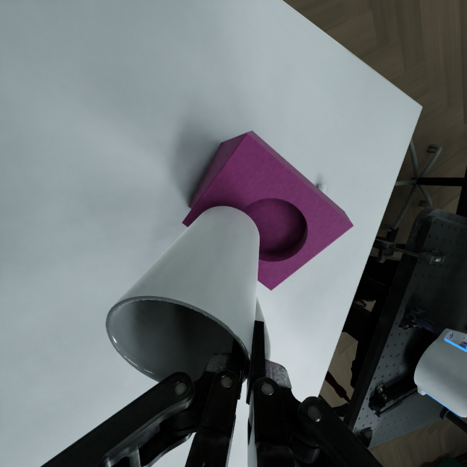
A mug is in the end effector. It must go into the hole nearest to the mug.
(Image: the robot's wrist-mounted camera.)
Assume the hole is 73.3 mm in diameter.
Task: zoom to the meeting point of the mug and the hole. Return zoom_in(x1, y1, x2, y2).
zoom_in(100, 150, 320, 370)
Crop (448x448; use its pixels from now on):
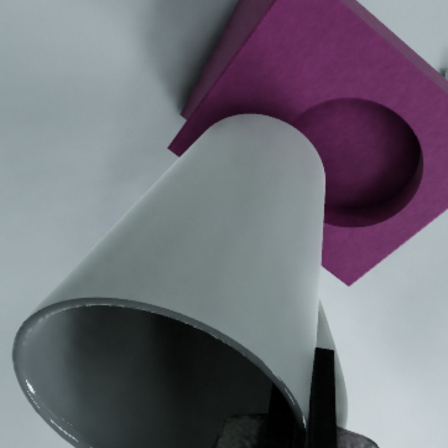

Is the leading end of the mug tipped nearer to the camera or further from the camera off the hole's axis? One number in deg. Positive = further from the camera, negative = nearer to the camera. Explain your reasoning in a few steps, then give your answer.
Leading end at [257, 176]
50 mm back along its center line: [230, 236]
If it were straight, that would be at [229, 232]
The difference has a component of 3.8 px further from the camera
At about 1.9 px/mm, that's 3.8 / 1.9 = 2.0 mm
Its rear end leans asin(2.0 / 50) = 2° that way, so its leading end points nearer to the camera
=> -2

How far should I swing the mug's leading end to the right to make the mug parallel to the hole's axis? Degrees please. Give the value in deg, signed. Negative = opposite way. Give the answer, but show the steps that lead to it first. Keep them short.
Leading end at [257, 176]
50 mm back along its center line: [230, 236]
If it were straight, that would be at [229, 232]
The difference has a component of 2.0 px to the right
At about 2.39 px/mm, that's 2.0 / 2.39 = 0.8 mm
Its rear end leans asin(0.8 / 50) = 1° that way, so its leading end points to the left
=> 1

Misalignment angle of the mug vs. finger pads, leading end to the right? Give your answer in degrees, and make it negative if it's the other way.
4

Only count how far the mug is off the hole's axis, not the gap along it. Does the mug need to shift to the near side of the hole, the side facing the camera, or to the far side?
near

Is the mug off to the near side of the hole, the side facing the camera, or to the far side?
far

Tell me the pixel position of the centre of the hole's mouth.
[347, 167]

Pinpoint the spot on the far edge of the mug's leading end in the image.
[244, 228]

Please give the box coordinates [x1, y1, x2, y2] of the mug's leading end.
[192, 113, 325, 232]

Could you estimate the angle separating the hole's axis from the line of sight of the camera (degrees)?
27

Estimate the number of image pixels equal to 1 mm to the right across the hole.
2.0

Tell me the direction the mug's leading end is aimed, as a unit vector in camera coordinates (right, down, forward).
[0.20, -0.49, 0.85]

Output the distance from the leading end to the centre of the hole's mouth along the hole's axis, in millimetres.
10.3

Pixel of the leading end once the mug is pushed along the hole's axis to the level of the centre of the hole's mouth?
[261, 167]

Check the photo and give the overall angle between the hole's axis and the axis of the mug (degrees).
2
